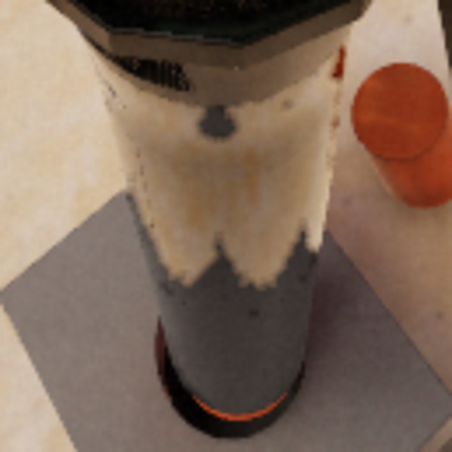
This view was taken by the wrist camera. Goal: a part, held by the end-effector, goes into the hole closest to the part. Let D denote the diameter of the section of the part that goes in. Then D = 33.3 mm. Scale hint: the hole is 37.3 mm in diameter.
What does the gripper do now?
Swing the part's back end 4° to the left, pivoting on its leading end. Shift the part 2 mm to the left. Then slide it straight in.
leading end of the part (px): (237, 340)
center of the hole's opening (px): (230, 342)
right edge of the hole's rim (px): (307, 340)
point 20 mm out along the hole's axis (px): (223, 319)
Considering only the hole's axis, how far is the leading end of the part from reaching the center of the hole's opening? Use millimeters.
Unclear when looking along the axis: roughly 0 to 13 mm. A look from the side would settle it.
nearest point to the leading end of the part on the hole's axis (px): (230, 341)
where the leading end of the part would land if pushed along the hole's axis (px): (237, 342)
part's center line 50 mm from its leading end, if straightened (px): (218, 277)
